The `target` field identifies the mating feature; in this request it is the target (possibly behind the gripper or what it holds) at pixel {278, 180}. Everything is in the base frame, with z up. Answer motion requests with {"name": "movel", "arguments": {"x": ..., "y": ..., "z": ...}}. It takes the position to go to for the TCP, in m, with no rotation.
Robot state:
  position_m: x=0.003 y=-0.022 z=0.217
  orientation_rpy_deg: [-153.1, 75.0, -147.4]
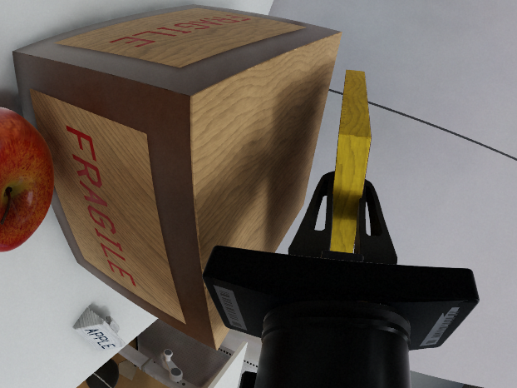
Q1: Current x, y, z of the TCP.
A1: x=0.003 y=-0.022 z=0.217

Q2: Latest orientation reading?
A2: [-153.1, 75.0, -147.4]
